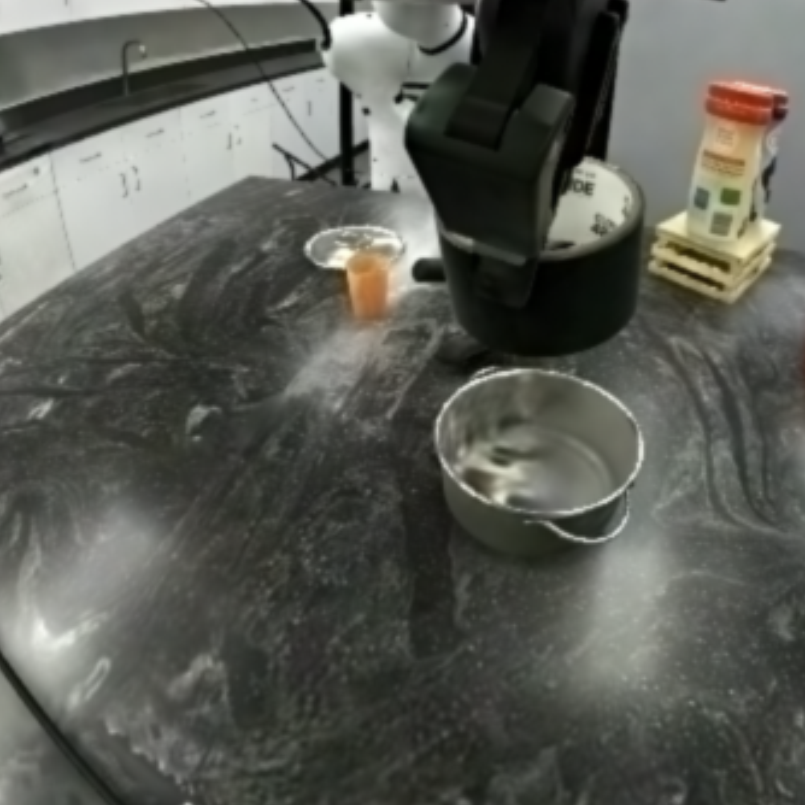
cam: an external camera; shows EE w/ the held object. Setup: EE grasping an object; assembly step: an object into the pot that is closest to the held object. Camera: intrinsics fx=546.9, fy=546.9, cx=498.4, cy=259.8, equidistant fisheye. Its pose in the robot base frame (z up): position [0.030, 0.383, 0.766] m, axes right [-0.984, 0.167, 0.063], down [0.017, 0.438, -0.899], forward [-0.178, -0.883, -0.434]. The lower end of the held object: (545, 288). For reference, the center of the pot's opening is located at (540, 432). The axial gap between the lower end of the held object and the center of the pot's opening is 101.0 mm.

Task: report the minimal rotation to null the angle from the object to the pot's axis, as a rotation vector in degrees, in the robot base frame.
[9, -11, 0]
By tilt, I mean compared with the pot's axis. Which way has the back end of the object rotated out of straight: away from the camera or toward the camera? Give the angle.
Toward the camera, 12.2°
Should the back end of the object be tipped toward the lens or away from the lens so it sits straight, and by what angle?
Away from the lens, 12.2°
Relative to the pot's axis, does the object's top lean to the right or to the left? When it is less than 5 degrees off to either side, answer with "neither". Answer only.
left
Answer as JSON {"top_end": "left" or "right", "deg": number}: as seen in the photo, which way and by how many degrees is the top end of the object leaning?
{"top_end": "left", "deg": 7.3}
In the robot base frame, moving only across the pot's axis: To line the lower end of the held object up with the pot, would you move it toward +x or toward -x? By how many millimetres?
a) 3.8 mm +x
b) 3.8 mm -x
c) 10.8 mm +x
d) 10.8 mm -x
d
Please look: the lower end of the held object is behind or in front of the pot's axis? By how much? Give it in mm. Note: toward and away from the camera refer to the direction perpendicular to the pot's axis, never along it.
in front, 11.9 mm
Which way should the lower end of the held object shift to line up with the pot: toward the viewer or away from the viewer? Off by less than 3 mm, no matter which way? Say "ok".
away
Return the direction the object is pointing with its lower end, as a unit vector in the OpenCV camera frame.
[0.09, 0.80, 0.59]
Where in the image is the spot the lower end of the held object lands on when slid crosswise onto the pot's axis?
(562, 278)
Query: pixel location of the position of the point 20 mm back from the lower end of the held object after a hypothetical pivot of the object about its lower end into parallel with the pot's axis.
(549, 249)
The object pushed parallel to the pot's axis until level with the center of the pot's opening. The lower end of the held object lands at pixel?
(525, 444)
